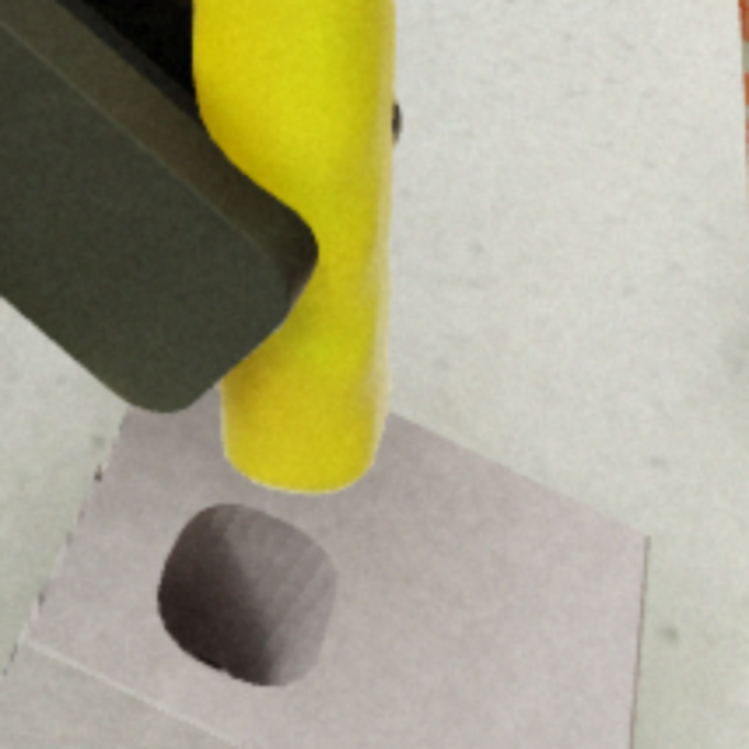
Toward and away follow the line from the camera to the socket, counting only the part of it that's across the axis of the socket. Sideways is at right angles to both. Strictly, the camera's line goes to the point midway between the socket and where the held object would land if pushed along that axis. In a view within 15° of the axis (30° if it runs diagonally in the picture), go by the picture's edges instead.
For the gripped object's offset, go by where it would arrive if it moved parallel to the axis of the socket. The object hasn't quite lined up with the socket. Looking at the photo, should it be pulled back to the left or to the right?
It should be pulled back to the right.

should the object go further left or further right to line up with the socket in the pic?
further right

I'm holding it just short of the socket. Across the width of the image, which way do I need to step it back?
To the right.

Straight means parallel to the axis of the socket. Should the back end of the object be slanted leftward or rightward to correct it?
It should be slanted rightward.
